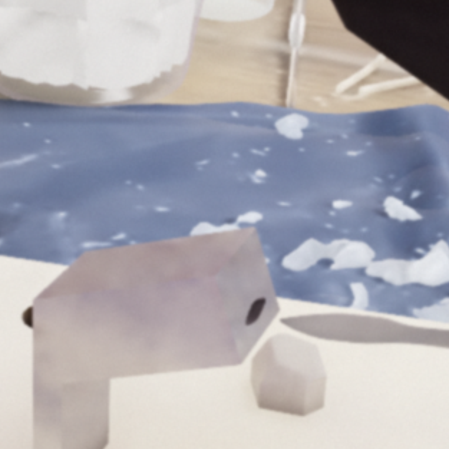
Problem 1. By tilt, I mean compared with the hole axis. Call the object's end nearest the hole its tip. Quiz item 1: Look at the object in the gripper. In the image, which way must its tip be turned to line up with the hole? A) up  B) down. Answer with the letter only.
B

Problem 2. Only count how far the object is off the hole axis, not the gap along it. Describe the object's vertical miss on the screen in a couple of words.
Too far down

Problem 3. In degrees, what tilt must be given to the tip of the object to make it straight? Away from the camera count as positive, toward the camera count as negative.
-5°

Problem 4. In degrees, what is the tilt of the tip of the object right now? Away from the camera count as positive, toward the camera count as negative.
+5°
